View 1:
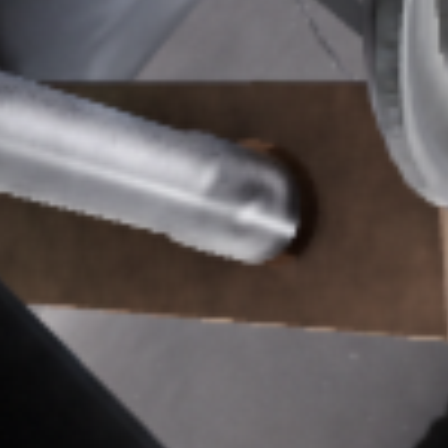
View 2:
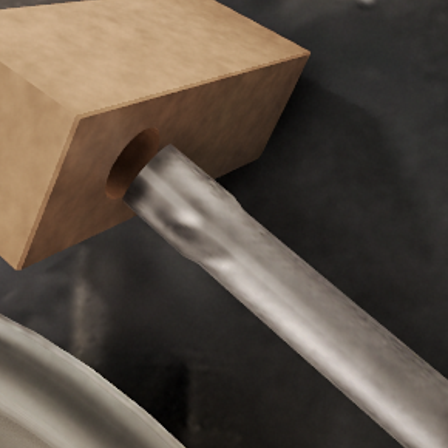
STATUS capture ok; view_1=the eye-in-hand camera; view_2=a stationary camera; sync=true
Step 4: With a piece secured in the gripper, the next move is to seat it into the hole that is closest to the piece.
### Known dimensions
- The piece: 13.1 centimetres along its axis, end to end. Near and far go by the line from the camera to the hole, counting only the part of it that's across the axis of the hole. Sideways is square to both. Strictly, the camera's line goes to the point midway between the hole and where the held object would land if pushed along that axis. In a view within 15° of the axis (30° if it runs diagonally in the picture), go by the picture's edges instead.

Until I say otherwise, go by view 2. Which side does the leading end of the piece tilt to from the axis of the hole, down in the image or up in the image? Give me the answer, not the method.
up
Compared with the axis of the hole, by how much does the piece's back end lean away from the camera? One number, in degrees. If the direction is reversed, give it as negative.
+12
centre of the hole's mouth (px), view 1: [262, 199]
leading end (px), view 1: [254, 203]
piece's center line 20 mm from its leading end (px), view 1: [158, 174]
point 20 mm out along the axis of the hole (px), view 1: [185, 203]
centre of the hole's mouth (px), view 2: [134, 164]
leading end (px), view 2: [147, 173]
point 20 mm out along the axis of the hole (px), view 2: [230, 234]
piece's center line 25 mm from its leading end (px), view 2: [267, 277]
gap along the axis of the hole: 3.0 mm
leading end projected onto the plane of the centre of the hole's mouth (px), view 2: [133, 163]
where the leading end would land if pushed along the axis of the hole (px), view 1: [265, 203]
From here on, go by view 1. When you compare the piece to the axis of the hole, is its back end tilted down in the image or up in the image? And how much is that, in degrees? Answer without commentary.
11 degrees up
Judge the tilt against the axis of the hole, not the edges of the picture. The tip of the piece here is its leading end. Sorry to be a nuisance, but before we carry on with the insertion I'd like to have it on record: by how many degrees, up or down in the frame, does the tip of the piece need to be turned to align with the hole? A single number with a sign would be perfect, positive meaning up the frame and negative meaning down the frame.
+11°
